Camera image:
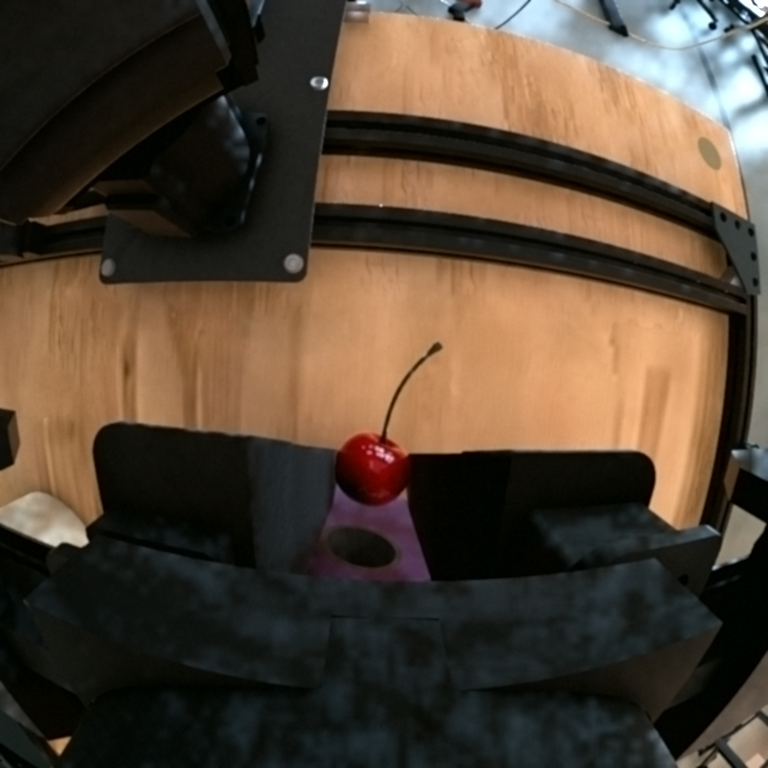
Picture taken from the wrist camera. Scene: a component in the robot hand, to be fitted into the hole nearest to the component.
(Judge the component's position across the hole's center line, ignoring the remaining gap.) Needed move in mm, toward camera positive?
-3 mm
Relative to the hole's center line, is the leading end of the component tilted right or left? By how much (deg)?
11 degrees left
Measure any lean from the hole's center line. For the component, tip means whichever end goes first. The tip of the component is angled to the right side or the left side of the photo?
It is angled to the left side.
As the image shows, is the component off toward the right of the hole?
No
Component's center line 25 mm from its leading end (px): (391, 427)
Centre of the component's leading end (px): (358, 497)
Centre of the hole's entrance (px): (361, 546)
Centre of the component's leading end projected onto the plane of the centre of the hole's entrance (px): (347, 547)
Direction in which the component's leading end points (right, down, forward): [-0.41, 0.91, 0.09]
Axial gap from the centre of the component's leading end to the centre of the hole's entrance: 18 mm
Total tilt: 11 degrees
